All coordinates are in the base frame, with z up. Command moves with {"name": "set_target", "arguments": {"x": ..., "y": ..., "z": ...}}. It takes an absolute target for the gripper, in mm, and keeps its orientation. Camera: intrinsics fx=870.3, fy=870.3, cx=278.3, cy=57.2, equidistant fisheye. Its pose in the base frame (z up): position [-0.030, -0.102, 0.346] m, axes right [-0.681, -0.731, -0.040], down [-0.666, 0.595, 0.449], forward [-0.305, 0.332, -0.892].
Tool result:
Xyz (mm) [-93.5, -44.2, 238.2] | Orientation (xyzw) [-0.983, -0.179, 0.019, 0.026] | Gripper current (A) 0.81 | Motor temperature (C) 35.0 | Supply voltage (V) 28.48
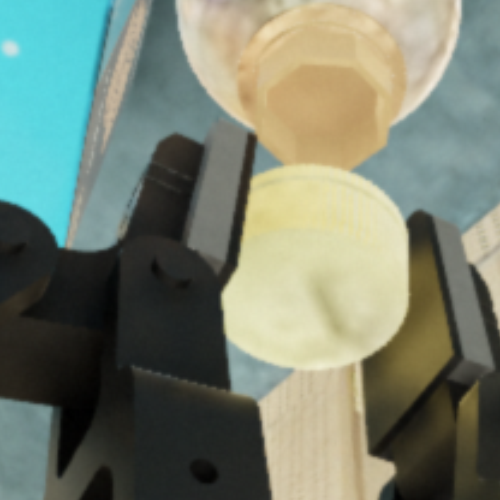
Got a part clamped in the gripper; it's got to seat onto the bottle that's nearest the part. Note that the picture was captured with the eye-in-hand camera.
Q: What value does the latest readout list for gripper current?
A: 0.81 A
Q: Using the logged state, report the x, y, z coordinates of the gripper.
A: [-93.5, -44.2, 238.2]
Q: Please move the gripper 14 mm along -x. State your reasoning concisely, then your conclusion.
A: Now at [-93.5, -44.2, 238.2]
Move by [-14.0, 0.0, 0.0]
x: -93.5 - 14.0 = -107.5
y: -44.2 + 0.0 = -44.2
z: 238.2 + 0.0 = 238.2
=> {"name": "set_target", "arguments": {"x": -107.5, "y": -44.2, "z": 238.2}}
